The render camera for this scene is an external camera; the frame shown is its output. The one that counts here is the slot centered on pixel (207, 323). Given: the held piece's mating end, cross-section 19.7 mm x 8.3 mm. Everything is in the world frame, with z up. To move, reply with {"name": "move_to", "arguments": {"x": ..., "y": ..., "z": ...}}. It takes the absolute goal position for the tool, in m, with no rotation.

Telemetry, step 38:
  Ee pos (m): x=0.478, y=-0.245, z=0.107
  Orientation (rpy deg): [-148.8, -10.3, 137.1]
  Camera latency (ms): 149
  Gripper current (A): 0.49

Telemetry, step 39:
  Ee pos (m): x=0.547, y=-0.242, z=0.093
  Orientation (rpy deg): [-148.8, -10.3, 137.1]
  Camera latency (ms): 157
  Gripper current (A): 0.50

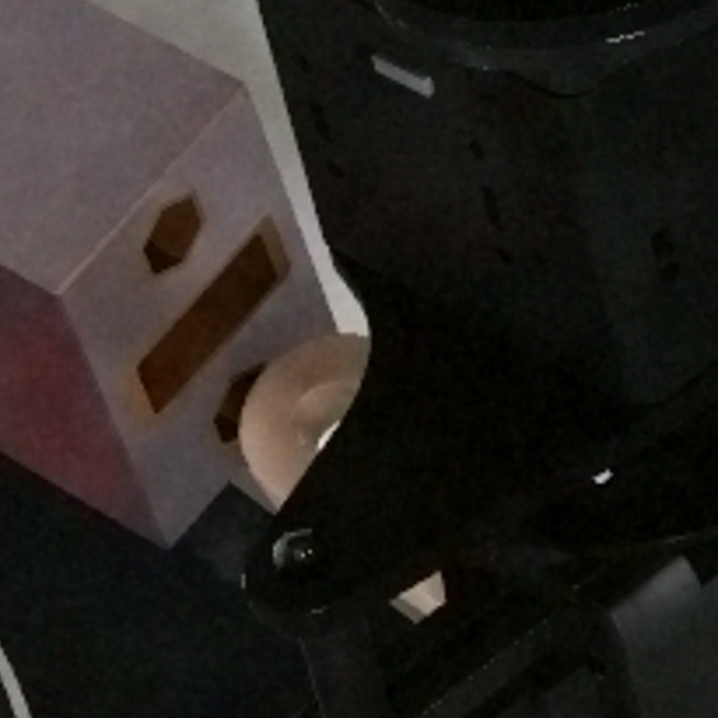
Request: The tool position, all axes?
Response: x=0.547, y=-0.242, z=0.093
